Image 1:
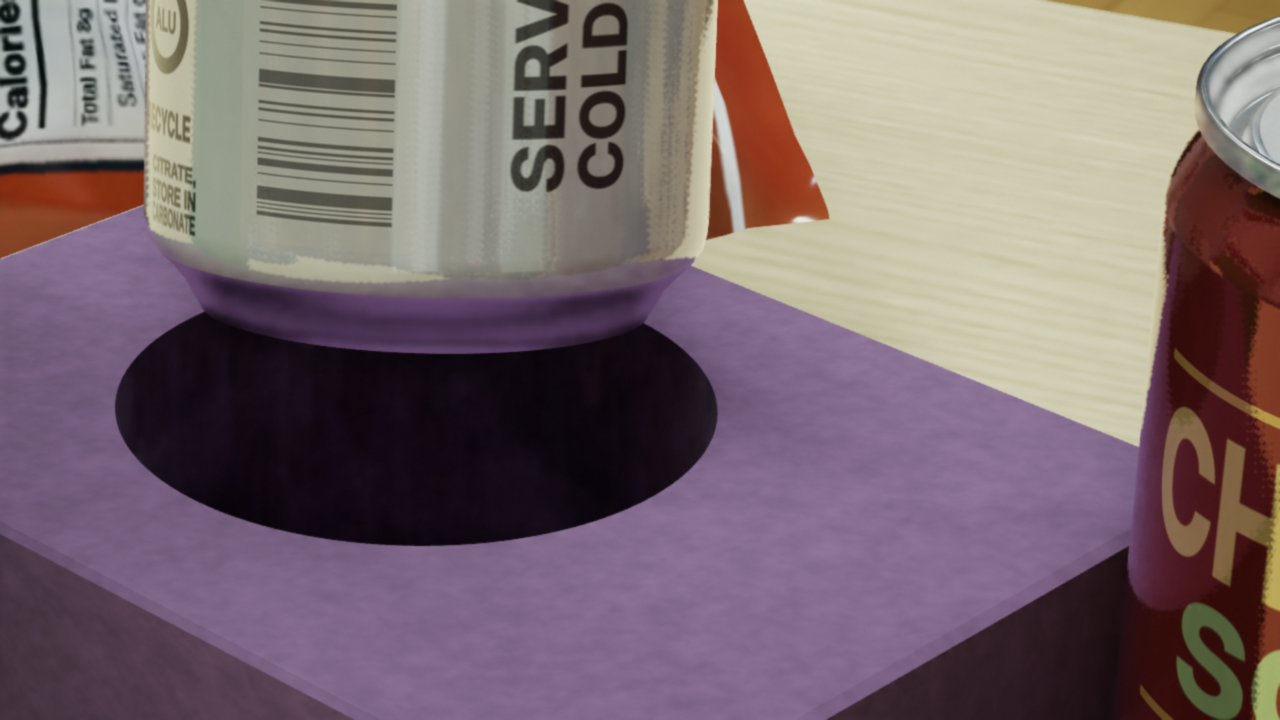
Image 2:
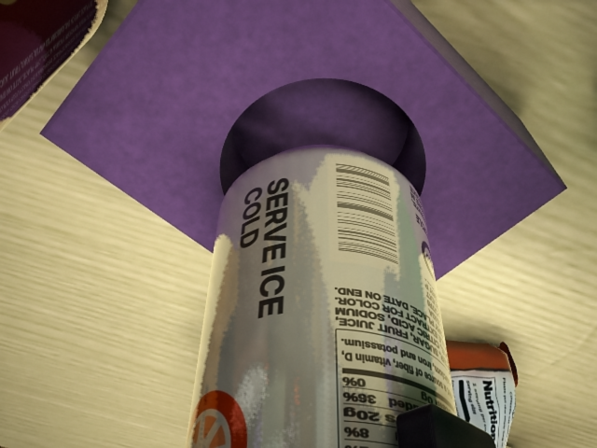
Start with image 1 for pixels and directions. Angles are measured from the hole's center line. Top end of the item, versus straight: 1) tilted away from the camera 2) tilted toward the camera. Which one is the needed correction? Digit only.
2
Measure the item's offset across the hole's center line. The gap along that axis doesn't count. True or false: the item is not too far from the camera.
False
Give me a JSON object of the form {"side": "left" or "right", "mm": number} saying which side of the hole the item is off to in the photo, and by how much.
{"side": "right", "mm": 0.6}
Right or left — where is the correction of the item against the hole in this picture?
Left
